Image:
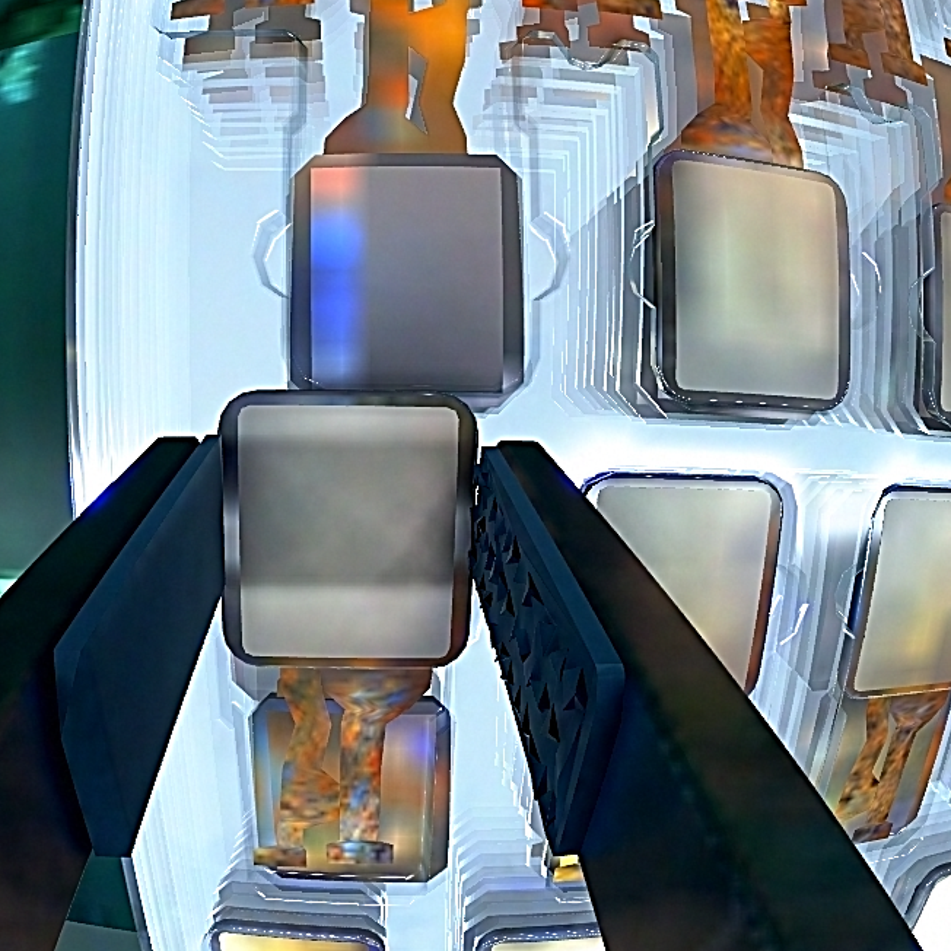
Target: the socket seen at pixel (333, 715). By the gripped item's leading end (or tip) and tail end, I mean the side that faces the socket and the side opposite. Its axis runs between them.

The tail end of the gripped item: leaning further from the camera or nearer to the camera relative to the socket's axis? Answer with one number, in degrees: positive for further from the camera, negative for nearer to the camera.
-1.9

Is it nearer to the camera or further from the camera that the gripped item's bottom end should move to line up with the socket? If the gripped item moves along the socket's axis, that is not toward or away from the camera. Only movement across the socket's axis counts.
Further

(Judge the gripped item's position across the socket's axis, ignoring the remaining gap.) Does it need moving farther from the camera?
Yes.

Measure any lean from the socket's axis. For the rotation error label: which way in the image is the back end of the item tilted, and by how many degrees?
Right, 3.8°

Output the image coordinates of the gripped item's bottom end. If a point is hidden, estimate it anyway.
(346, 531)

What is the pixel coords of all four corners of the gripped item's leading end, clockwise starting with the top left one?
(219, 389), (477, 392), (465, 663), (226, 660)

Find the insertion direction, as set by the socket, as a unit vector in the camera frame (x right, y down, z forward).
[0.06, -0.20, 0.98]

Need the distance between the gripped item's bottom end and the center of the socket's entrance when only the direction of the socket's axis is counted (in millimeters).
3

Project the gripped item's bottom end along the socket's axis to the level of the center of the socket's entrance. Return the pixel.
(348, 527)
